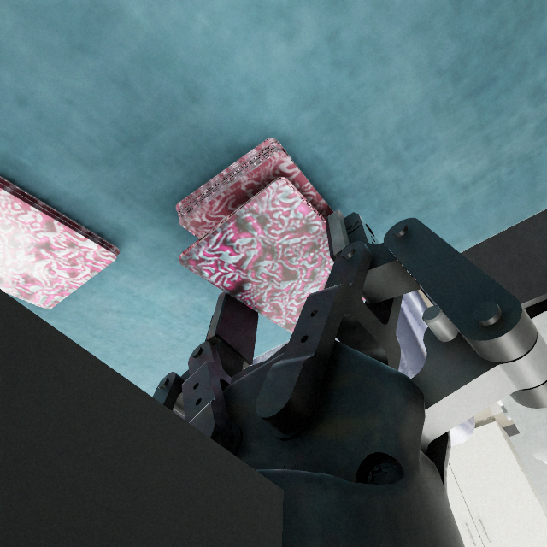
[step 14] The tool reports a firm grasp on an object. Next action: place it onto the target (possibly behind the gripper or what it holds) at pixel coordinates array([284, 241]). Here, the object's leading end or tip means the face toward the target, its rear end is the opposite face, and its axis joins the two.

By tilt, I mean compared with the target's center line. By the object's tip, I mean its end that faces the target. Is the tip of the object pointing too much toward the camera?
No

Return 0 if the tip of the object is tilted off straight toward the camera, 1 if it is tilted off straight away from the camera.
1

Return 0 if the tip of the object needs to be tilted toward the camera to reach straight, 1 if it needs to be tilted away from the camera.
0

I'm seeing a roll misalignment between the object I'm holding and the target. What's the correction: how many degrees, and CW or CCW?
3° CW
